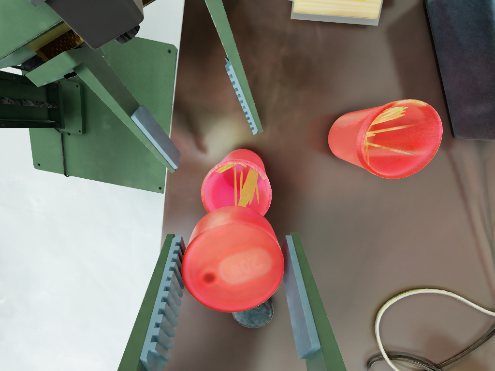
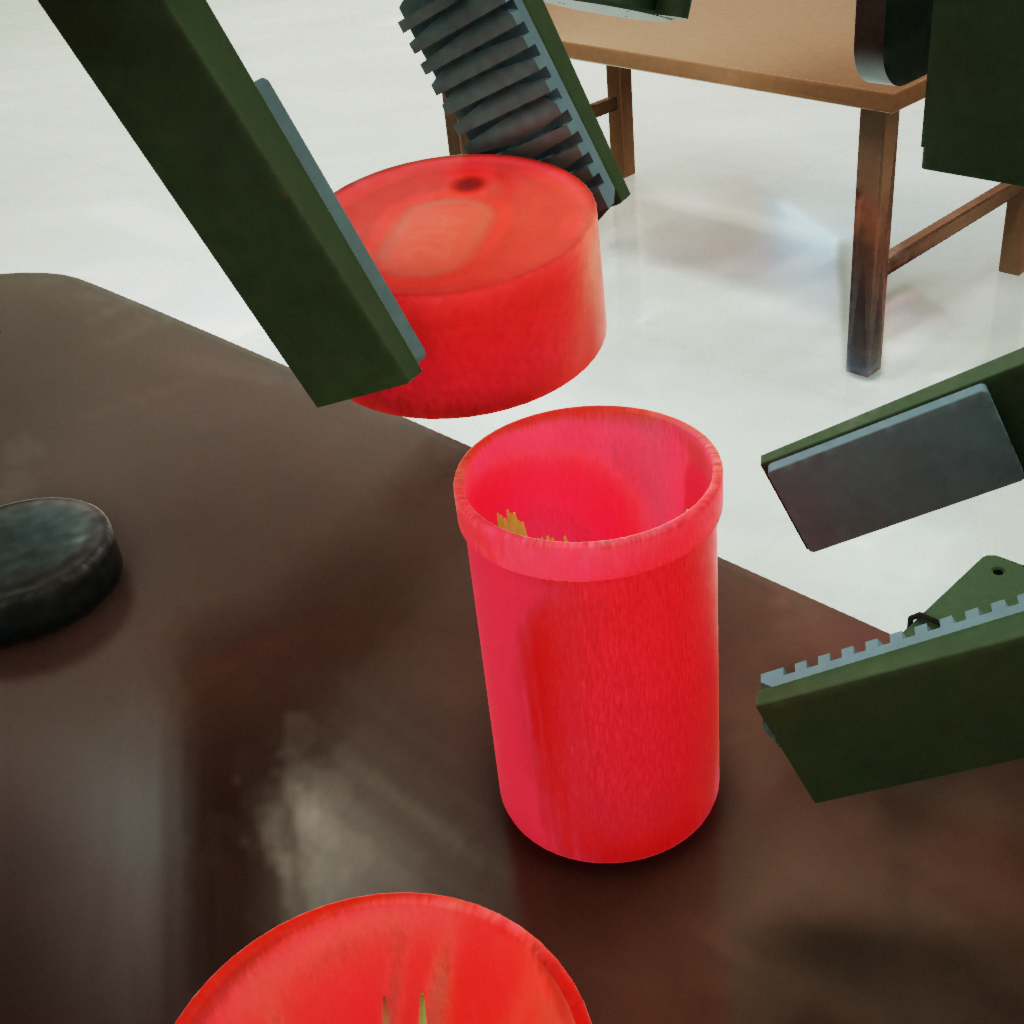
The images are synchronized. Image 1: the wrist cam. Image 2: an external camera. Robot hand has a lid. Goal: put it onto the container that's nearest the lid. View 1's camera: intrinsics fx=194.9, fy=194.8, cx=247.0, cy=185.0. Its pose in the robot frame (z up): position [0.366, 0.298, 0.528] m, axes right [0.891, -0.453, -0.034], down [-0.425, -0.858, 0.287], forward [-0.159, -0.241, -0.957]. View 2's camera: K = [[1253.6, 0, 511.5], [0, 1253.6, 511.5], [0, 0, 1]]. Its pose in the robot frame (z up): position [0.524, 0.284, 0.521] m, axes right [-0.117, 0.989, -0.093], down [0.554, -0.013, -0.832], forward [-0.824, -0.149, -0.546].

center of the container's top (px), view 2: (586, 469)
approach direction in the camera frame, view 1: [0.03, -0.29, 0.96]
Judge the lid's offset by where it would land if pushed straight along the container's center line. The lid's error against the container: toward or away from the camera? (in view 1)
Away
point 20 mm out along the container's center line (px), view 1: (233, 207)
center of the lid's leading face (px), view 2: (462, 333)
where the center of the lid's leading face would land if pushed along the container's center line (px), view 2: (476, 440)
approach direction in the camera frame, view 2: [0.09, 0.83, 0.55]
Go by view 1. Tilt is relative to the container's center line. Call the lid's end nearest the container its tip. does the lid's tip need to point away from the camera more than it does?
no
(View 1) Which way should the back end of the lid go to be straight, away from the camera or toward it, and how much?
Away from the camera, 4.4 degrees.
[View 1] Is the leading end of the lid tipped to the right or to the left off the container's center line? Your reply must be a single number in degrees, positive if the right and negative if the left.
-5.1
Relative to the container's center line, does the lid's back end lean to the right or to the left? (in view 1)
right
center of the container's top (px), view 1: (236, 195)
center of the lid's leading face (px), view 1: (233, 246)
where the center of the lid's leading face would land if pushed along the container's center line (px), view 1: (236, 227)
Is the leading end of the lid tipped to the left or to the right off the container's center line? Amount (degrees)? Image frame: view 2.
right, 0.8°
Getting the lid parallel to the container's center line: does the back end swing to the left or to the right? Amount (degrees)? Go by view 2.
right, 0.8°
